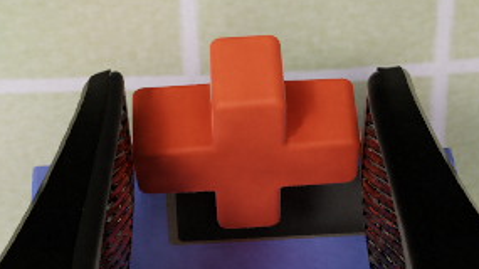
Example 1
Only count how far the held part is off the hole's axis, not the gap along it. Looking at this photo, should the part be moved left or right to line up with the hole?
It should be moved right.
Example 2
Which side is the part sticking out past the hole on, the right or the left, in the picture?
left
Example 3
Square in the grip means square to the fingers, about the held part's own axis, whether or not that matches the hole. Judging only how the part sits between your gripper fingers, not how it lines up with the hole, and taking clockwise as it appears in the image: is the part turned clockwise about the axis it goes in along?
No
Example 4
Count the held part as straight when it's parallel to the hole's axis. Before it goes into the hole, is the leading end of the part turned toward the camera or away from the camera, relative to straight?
away
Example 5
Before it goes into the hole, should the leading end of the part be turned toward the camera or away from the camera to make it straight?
toward
